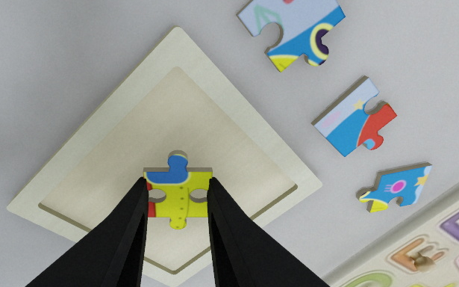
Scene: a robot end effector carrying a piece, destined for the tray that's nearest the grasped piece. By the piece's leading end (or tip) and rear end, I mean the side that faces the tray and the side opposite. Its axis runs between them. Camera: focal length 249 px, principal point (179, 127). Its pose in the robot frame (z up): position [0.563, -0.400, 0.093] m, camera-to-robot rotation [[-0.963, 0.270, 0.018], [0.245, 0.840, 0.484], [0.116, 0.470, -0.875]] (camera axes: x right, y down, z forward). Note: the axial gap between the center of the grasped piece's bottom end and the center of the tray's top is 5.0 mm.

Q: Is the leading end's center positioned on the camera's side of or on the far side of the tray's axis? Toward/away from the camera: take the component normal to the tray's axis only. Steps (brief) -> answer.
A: Leading end at (177, 191), tray at (174, 192)
Gap along the axis ≈ 5.0 mm
Pushed straight on, it lands at (176, 184)
Its miss has a component of 7.7 px towards the camera
Scale that way ≈ 1.6 px/mm
Offset = 7.7 / 1.6 = 4.8 mm
So: camera's side
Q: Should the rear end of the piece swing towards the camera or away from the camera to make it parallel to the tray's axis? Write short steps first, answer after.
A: If it were straight, the piece would be seen about 43° from end-on
It's seen about 47° from end-on
Its rear end leans 47 - 43 = 4° away from the camera, so its leading end points towards the camera
So: towards
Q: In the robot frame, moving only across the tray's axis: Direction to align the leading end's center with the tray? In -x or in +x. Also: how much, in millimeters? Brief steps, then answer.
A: Move right ≈ -1.5 mm, along [-0.99, 0.14, 0.00]
Move away from the camera ≈ 4.8 mm, along [0.14, 0.99, 0.00]
x: -1.5 × -0.99 + 4.8 × 0.14 = 2.2 mm
So: 2.2 mm +x
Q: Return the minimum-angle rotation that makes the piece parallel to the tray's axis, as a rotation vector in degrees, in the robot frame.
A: [2, -7, 0]
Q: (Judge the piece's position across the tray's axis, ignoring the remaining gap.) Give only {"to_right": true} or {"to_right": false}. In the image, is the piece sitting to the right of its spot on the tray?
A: {"to_right": true}
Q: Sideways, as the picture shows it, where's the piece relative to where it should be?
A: Too far right
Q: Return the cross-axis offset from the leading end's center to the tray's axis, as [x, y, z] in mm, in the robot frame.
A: [2.1, 4.5, 0.0]
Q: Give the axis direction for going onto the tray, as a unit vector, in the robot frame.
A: [0.00, 0.00, -1.00]
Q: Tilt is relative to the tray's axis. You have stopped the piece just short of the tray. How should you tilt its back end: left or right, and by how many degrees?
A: Right, 7°
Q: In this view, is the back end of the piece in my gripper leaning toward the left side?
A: Yes
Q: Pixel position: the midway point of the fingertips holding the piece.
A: (177, 187)
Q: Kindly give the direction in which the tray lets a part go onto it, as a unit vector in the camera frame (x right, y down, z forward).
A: [-0.12, -0.47, 0.87]
